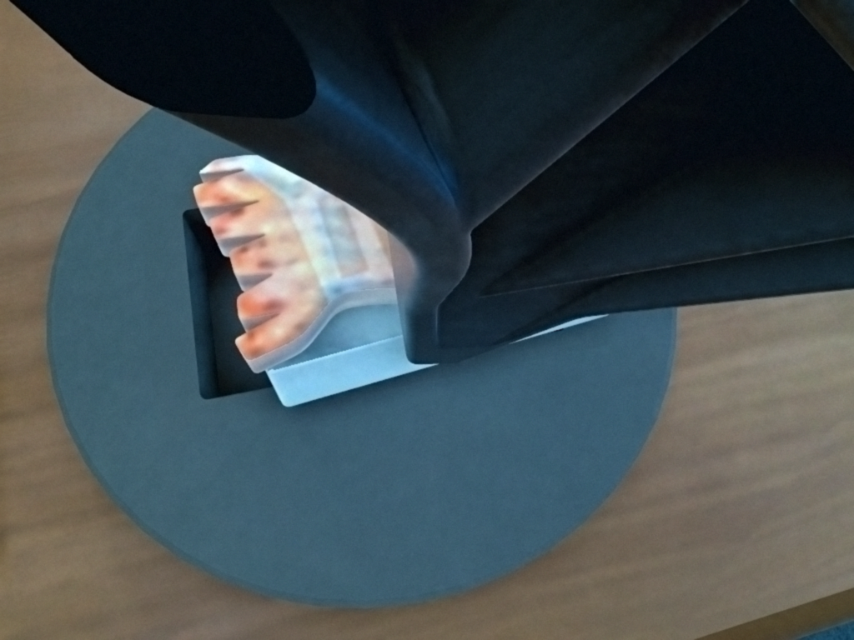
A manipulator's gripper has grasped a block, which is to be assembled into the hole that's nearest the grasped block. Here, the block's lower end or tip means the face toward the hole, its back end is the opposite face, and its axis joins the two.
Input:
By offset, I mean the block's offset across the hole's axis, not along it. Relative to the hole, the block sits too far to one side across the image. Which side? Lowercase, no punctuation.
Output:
right

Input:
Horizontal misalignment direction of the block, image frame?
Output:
right

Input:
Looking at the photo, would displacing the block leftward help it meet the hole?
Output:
Yes

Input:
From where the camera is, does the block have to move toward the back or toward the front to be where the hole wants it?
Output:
back

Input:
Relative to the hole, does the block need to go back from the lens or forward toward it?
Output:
Back from the lens, 3.0 mm.

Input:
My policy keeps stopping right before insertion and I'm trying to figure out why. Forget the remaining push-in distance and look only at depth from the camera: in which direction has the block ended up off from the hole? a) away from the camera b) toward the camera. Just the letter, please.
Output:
b

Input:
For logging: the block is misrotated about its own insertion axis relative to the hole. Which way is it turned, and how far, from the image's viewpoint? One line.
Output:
counterclockwise 5 degrees

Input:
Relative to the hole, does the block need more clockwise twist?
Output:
Yes.

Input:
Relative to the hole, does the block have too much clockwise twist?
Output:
No.
